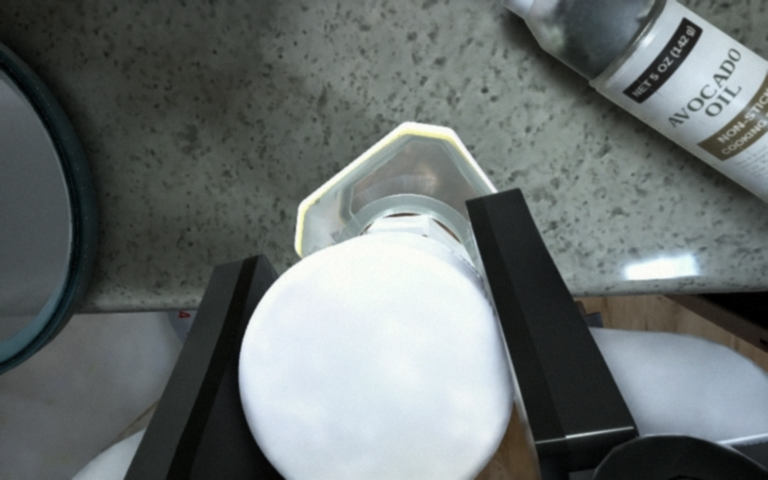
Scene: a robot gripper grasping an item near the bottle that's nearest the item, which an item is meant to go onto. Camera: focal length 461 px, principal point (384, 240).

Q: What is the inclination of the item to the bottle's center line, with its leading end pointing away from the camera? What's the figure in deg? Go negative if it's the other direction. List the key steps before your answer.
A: Leading end at (393, 334)
20 mm back along its center line: (372, 376)
If it were straight, that would be at (382, 400)
The difference has a component of 21.4 px toward the camera
At about 8.44 px/mm, that's 21.4 / 8.44 = 2.5 mm
Its back end leans asin(2.5 / 20) = 7° that way, so its leading end points away from the camera
=> +7
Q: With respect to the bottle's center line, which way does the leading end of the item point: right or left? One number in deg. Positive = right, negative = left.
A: +4
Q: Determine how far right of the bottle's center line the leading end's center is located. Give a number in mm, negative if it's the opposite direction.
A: -0.5
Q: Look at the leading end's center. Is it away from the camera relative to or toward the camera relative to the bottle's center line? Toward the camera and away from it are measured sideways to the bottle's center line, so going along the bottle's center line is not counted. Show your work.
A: Leading end at (393, 334), bottle at (402, 299)
Gap along the axis ≈ 9.0 mm
Pushed straight on, it lands at (397, 315)
Its miss has a component of 16.4 px away from the camera
Scale that way ≈ 5.6 px/mm
Offset = 16.4 / 5.6 = 2.9 mm
=> away
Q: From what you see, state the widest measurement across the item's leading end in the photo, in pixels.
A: 209 px
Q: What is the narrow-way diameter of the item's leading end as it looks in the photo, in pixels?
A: 201 px
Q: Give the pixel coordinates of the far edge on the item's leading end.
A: (376, 435)
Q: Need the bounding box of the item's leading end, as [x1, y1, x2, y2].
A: [294, 232, 500, 435]
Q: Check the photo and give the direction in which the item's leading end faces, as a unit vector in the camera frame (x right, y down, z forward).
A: [0.14, -0.03, 0.99]
